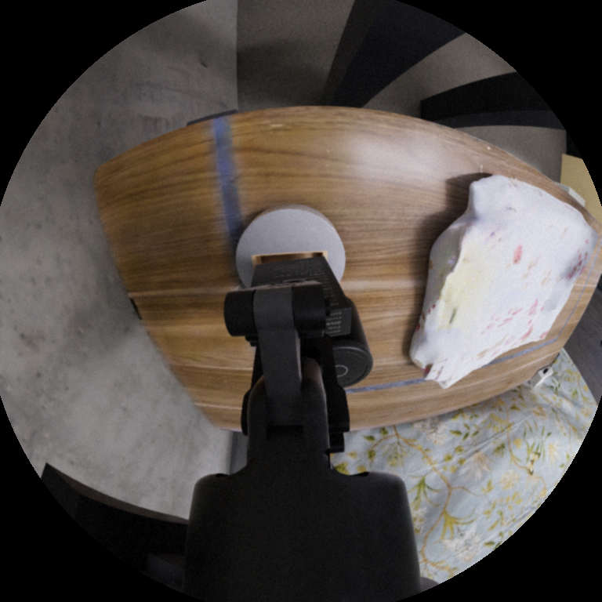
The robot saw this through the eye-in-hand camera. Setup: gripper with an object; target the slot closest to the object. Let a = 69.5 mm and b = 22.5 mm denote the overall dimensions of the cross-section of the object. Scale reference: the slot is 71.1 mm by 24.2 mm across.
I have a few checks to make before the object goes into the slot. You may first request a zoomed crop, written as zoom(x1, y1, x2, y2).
zoom(240, 190, 370, 320)
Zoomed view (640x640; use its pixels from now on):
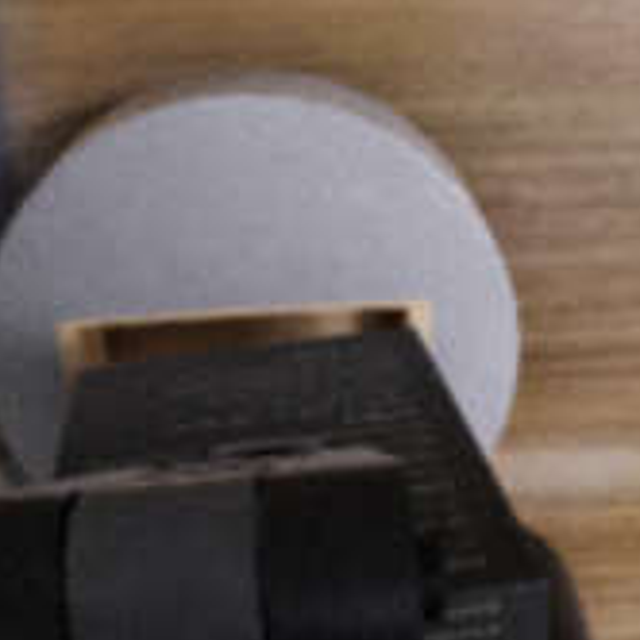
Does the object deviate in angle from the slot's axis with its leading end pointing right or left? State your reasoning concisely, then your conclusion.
Leading end at (251, 395)
10 mm back along its center line: (254, 416)
If it were straight, that would be at (249, 418)
The difference has a component of 4.7 px right
At about 5.09 px/mm, that's 4.7 / 5.09 = 0.9 mm
Its rear end leans asin(0.9 / 10) = 5° that way, so its leading end points left
=> left
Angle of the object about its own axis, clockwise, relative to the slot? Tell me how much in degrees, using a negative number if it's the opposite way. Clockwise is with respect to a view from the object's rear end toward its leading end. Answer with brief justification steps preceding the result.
Across its leading end, its midline runs from (84, 418) to (418, 375)
Matched to the slot, that would run from (83, 413) to (418, 380)
So it's rolled about 2° counterclockwise
=> -2
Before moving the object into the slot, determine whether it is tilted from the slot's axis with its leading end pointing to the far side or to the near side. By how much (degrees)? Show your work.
If it were straight, the object would be seen about 27° from end-on
It's seen about 25° from end-on
Its rear end leans 27 - 25 = 2° to the near side, so its leading end points to the far side
=> far side, 2°
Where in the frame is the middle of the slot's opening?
(246, 366)
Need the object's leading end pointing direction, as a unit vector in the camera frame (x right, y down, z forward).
[-0.10, -0.54, 0.84]
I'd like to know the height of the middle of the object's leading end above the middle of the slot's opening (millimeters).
14.4 mm
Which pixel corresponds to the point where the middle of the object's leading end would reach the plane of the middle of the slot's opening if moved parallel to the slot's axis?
(254, 366)
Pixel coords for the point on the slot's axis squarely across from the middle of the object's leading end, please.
(243, 396)
